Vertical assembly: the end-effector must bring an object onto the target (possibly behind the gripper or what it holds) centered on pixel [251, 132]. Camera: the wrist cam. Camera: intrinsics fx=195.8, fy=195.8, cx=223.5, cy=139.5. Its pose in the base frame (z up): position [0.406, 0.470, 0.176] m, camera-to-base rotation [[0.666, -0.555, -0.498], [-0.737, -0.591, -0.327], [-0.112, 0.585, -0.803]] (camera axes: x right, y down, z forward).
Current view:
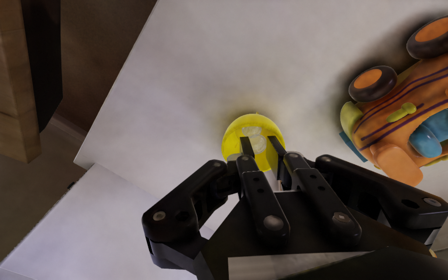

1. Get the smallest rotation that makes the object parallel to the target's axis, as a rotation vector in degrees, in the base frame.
[-5, -7, 0]
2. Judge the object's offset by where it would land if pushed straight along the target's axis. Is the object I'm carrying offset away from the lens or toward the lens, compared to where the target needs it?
It's offset toward the lens.
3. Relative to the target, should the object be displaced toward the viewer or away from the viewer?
Away from the viewer
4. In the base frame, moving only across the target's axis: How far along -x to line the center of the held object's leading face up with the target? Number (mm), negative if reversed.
5.6
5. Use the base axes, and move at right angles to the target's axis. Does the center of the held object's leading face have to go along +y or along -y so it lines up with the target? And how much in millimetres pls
-y, 0.8 mm
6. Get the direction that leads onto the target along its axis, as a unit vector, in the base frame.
[0.00, 0.00, -1.00]
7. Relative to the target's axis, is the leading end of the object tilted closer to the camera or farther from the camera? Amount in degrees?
Farther, 1°
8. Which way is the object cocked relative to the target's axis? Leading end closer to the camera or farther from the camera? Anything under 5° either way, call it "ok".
ok
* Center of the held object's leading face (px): (255,142)
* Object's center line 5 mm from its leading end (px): (256,146)
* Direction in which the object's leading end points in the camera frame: [-0.04, -0.56, 0.83]
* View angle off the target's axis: 34°
